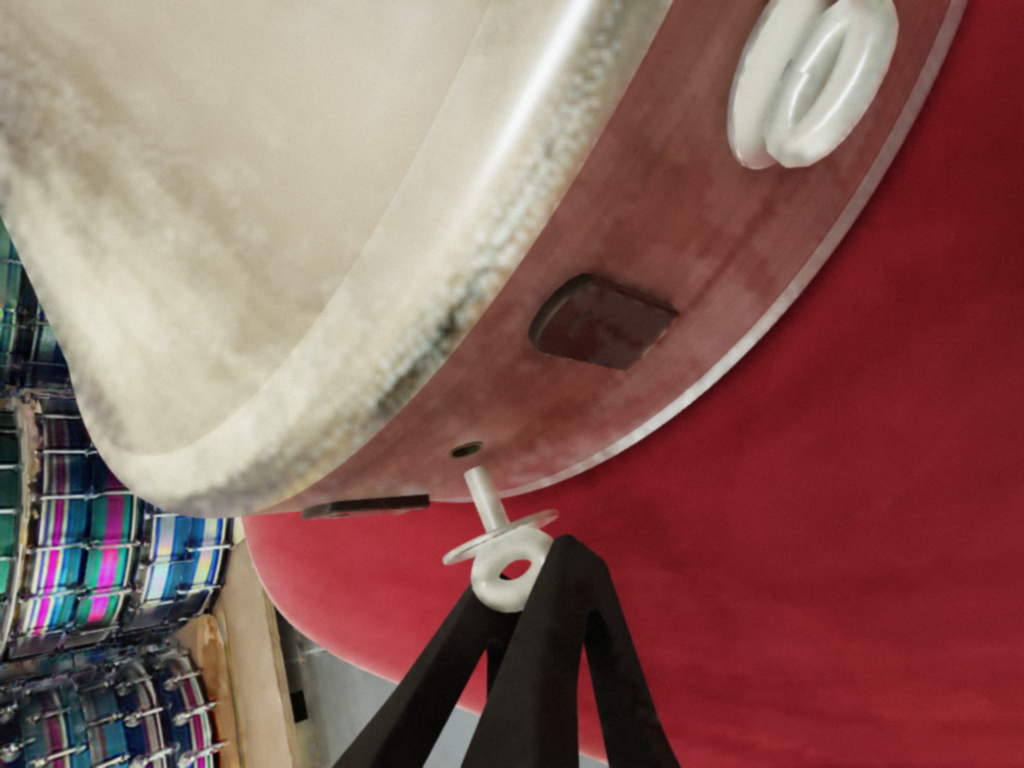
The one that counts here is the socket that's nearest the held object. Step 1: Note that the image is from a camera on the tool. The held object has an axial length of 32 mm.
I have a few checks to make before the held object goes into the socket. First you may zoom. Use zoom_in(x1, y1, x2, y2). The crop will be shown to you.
zoom_in(350, 350, 580, 580)
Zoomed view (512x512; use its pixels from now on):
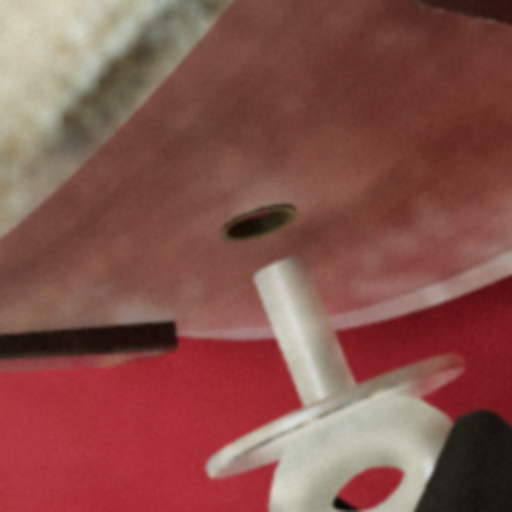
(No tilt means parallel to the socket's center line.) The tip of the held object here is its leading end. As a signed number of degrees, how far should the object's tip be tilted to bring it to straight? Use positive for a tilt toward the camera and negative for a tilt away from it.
-3.8°
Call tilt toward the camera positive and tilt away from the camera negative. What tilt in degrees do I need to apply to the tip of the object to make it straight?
-3.8°
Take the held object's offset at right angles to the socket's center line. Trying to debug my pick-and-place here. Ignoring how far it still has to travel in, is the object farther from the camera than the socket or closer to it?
Farther
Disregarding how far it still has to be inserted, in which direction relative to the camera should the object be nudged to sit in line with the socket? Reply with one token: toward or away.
toward
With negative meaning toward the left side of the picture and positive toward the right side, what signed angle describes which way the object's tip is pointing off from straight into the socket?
-4.2°
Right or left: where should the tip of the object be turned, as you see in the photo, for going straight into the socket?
right
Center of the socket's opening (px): [259, 225]
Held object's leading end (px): [278, 267]
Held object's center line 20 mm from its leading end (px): [353, 455]
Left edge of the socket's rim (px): [228, 235]
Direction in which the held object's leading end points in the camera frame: [-0.39, -0.87, 0.31]
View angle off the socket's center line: 72.4 degrees
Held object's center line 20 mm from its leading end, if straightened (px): [339, 460]
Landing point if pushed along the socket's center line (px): [270, 242]
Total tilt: 5.6 degrees
